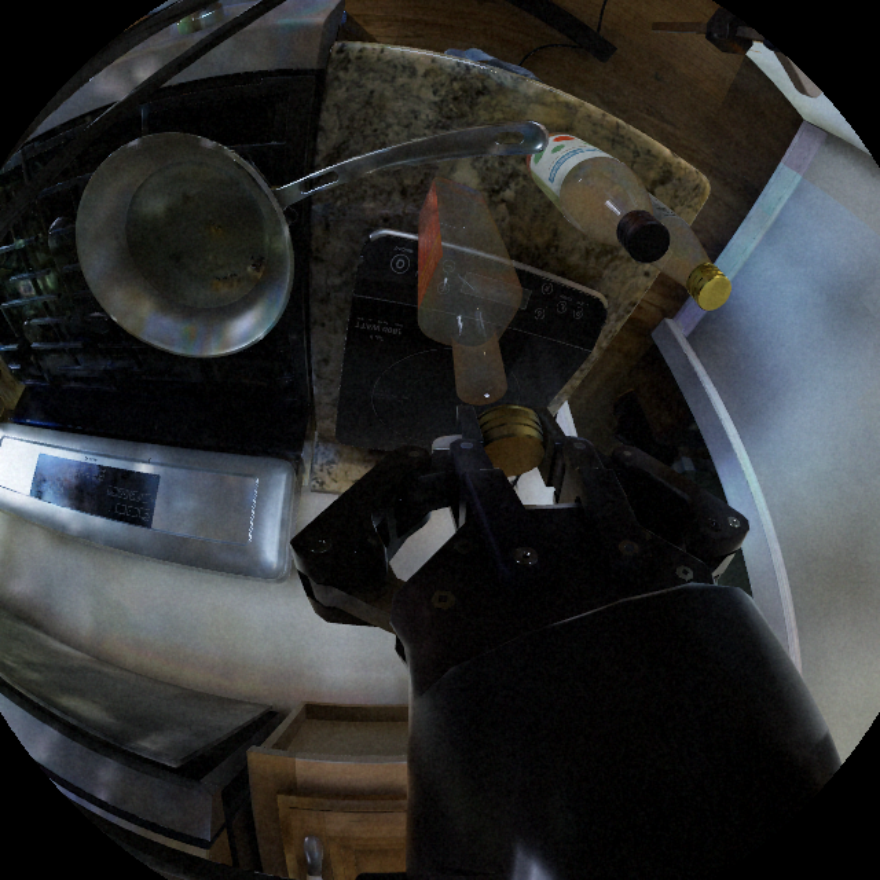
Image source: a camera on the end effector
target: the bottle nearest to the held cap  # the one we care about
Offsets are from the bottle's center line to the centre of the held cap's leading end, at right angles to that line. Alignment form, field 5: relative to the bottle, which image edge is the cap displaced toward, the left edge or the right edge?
Right edge
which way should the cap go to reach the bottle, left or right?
left
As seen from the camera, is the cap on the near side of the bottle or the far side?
far
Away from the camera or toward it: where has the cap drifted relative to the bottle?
Away from it
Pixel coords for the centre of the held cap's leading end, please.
(505, 428)
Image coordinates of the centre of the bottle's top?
(482, 389)
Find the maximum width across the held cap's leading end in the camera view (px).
69 px
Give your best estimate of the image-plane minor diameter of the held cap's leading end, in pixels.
44 px
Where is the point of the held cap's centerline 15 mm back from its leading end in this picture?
(510, 455)
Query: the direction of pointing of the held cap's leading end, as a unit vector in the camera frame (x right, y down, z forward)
[-0.01, -0.79, 0.62]
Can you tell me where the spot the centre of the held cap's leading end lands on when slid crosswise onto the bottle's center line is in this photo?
(487, 427)
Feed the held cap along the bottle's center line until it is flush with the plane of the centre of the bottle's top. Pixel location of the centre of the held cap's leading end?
(499, 389)
